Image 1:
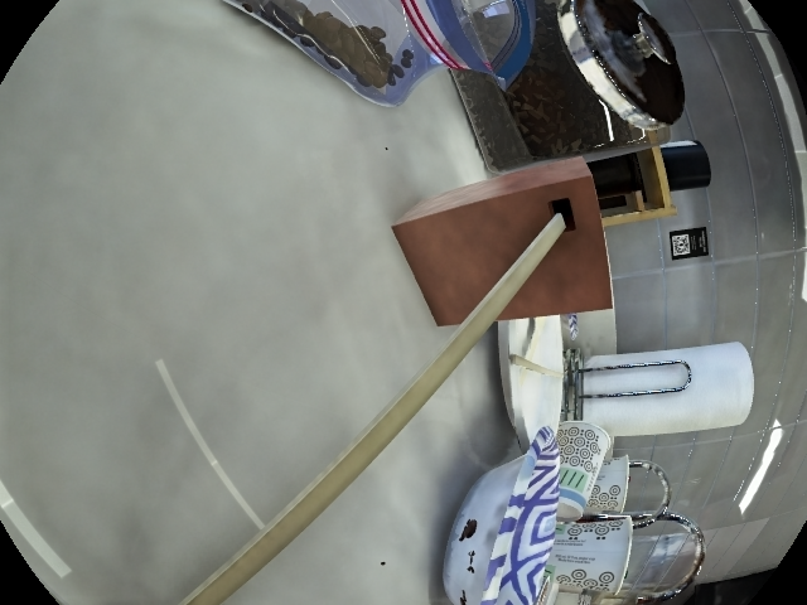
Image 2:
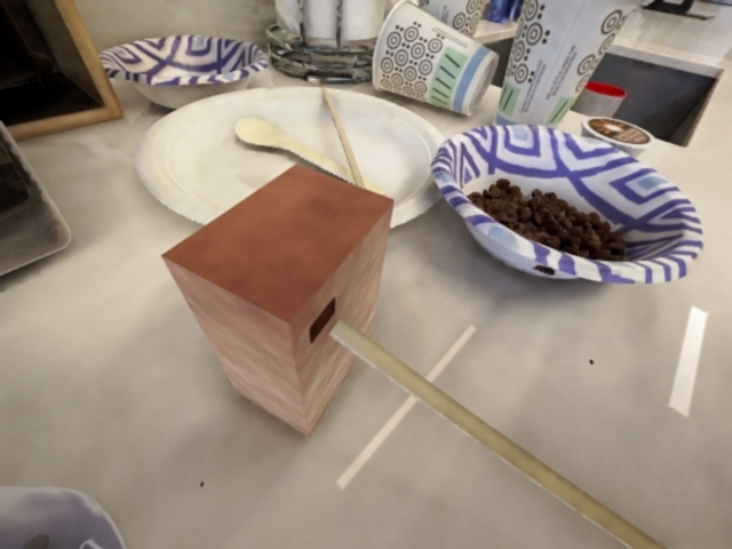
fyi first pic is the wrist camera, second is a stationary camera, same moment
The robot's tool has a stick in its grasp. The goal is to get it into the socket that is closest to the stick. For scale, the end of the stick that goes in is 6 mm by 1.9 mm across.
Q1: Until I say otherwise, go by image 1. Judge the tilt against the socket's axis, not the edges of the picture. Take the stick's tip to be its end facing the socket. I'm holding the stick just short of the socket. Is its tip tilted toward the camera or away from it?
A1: Toward the camera.
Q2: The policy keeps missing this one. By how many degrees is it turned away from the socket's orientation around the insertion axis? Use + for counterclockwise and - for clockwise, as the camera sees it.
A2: 6°
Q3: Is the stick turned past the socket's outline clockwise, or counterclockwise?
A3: counterclockwise
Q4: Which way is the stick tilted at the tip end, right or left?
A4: Right
